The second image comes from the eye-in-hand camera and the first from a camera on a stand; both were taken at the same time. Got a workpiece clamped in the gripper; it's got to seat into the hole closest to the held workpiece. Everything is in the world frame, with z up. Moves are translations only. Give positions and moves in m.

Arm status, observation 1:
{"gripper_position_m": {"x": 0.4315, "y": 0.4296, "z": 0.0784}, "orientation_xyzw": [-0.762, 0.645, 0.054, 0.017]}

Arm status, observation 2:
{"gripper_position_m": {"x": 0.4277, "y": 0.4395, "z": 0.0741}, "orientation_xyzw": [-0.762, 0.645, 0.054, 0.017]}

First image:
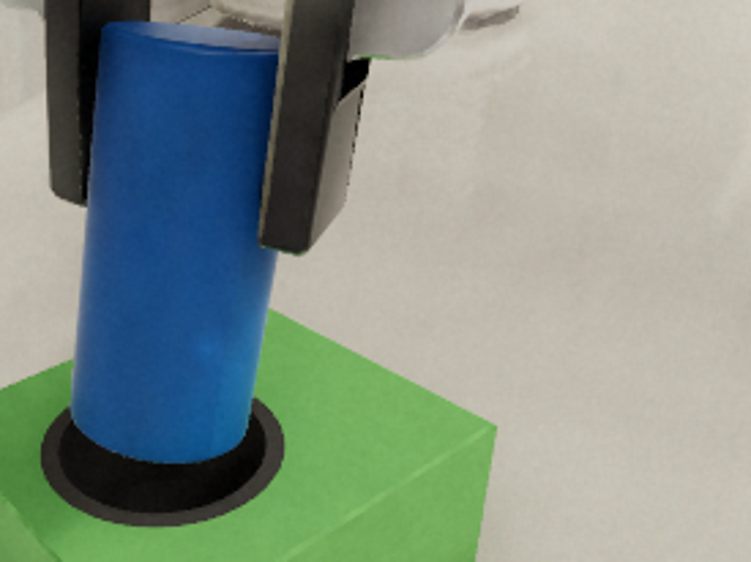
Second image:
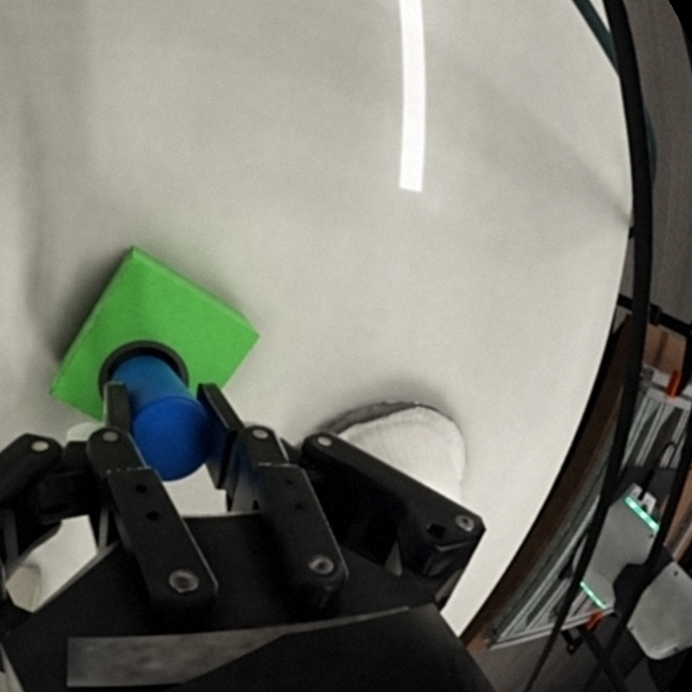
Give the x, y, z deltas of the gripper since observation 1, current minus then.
{"x": -0.0038, "y": 0.0099, "z": -0.0043}
